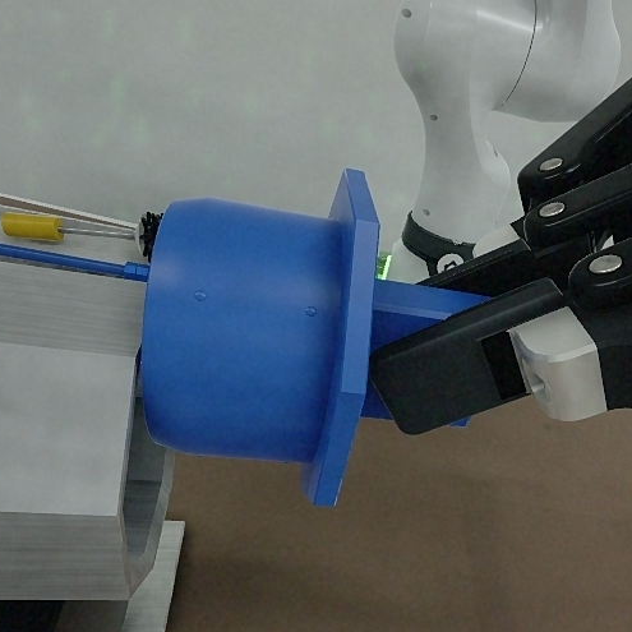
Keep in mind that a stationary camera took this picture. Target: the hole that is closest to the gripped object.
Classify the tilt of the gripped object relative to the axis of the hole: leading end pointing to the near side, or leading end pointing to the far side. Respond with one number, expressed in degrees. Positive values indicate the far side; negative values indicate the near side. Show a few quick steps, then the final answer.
If it were straight, the gripped object would be seen about 81° from end-on
It's seen about 80° from end-on
Its back end leans 81 - 80 = 1° to the near side, so its leading end points to the far side
Answer: 1
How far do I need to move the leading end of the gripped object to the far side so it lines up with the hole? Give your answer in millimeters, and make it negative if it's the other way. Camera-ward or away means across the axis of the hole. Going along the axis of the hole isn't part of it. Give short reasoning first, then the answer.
Leading end at (170, 325), hole at (159, 439)
Gap along the axis ≈ 1.2 mm
Pushed straight in, it lands at (163, 324)
Its miss has a component of 6.5 px to the near side
Scale that way ≈ 0.85 px/mm
Offset = 6.5 / 0.85 = 7.6 mm
Answer: 7.6
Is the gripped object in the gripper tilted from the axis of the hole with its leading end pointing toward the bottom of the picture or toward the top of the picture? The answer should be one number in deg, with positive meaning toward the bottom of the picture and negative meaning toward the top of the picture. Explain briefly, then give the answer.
Leading end at (170, 325)
30 mm back along its center line: (324, 345)
If it were straight, that would be at (324, 345)
The difference has a component of 0.7 px toward the bottom of the picture
At about 4.86 px/mm, that's 0.7 / 4.86 = 0.1 mm
Its back end leans asin(0.1 / 30) = 0° that way
Answer: 0
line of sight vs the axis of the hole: 81°
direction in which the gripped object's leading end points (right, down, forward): [-0.97, -0.10, -0.21]
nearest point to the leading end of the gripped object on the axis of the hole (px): (165, 439)
